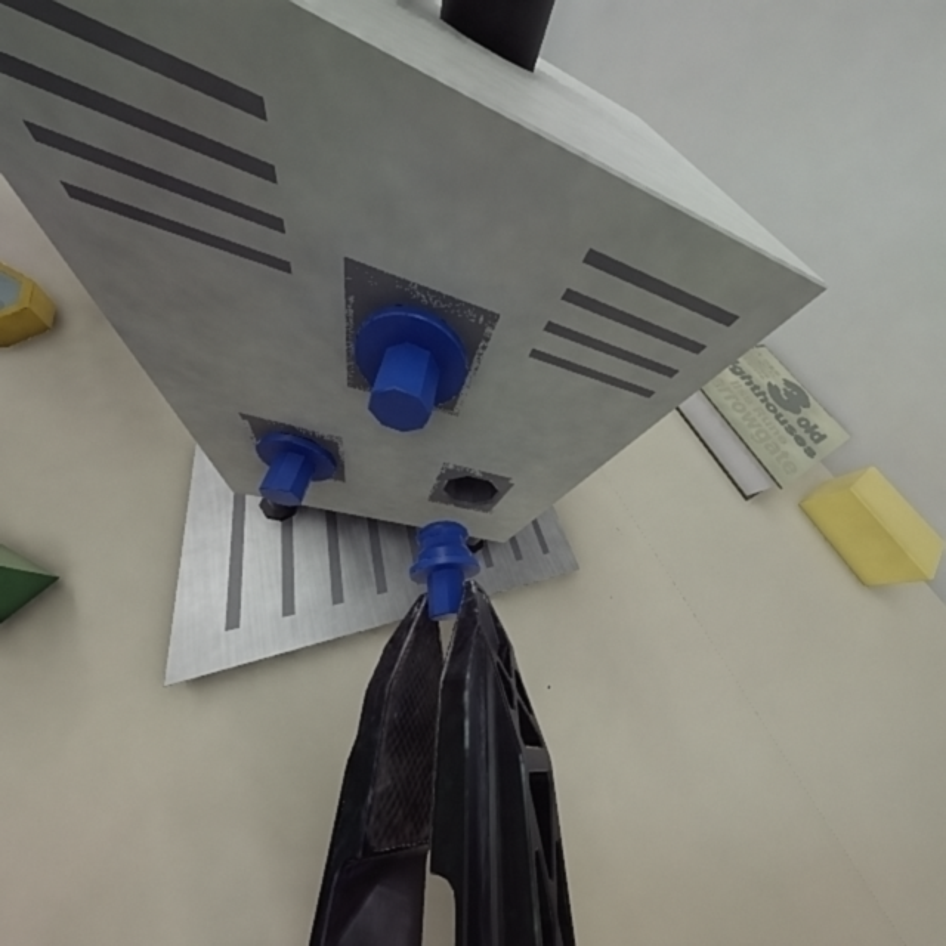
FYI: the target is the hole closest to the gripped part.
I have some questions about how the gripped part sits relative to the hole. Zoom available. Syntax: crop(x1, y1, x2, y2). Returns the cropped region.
crop(320, 440, 560, 680)
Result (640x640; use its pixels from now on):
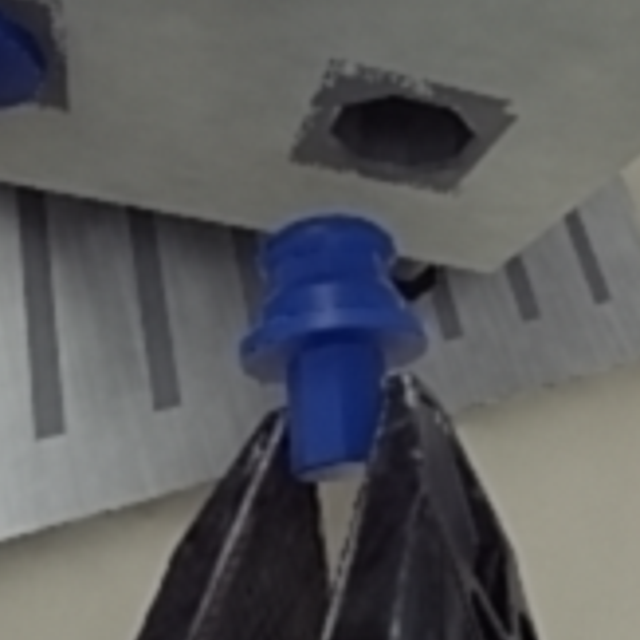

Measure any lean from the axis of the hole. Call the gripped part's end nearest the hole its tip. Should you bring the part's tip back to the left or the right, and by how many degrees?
The right, 11°

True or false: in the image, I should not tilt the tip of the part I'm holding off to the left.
True

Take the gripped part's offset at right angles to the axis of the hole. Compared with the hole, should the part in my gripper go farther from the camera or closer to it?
It should go closer to the camera.

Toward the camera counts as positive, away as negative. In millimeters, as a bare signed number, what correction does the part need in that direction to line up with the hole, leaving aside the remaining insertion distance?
4

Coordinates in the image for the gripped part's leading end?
(326, 239)

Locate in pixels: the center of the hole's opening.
(400, 138)

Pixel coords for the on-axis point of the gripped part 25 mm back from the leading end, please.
(342, 443)

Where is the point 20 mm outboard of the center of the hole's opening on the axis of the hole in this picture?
(388, 280)

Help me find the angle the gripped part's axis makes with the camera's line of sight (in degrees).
66 deg

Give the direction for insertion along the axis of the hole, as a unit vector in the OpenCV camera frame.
[0.07, -0.84, 0.54]

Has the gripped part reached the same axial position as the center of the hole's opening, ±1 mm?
no

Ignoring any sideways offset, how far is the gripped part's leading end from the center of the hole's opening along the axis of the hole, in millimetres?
14 mm

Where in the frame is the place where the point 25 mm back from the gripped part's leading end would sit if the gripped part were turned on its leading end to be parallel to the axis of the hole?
(299, 445)

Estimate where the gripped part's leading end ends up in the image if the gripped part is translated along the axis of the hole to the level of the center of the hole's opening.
(338, 146)
